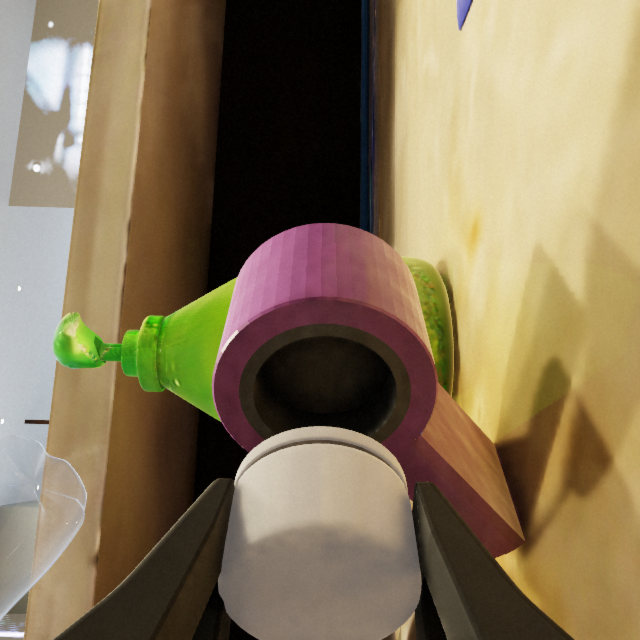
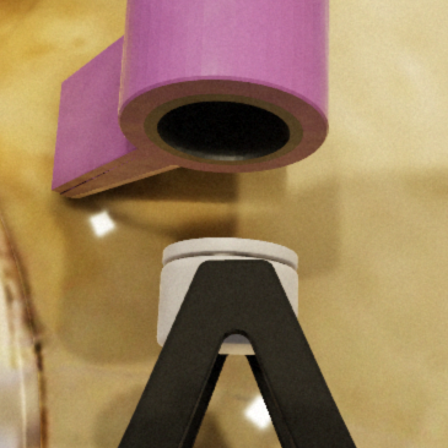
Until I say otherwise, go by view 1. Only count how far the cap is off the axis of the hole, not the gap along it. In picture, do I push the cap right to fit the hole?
Yes
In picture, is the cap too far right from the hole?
No
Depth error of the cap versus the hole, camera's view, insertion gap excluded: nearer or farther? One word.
nearer
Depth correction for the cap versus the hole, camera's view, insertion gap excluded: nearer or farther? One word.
farther
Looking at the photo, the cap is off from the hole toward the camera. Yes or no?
Yes
